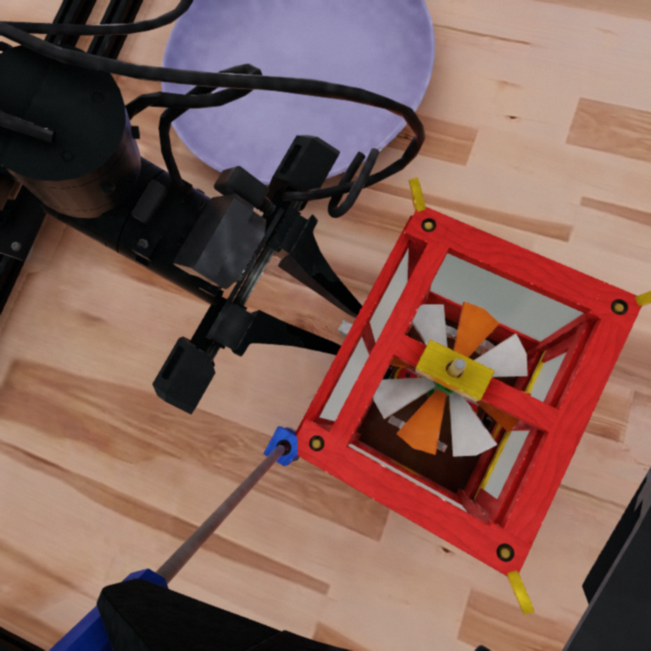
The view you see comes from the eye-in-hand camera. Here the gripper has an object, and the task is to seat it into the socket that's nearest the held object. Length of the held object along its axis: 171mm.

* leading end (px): (282, 447)
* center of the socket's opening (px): (283, 447)
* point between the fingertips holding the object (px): (108, 613)
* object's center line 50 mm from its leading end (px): (251, 480)
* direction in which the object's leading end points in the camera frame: [0.17, -0.03, 0.99]
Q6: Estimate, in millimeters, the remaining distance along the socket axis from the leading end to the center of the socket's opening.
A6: Hard to tell from nearly end-on: roughly 0 to 13 mm. A side view would settle it.
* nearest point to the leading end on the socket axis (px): (282, 447)
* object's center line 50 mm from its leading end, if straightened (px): (254, 451)
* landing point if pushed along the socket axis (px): (284, 447)
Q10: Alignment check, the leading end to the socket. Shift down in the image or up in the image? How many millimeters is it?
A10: 0 mm
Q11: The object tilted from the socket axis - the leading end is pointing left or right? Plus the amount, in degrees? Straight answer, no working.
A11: right, 1°
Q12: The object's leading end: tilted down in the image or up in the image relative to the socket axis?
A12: up
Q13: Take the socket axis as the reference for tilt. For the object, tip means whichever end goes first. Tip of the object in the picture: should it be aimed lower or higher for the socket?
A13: lower
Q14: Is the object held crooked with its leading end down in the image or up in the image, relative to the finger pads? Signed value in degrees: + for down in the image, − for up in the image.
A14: 0
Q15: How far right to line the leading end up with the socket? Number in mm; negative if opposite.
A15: 0
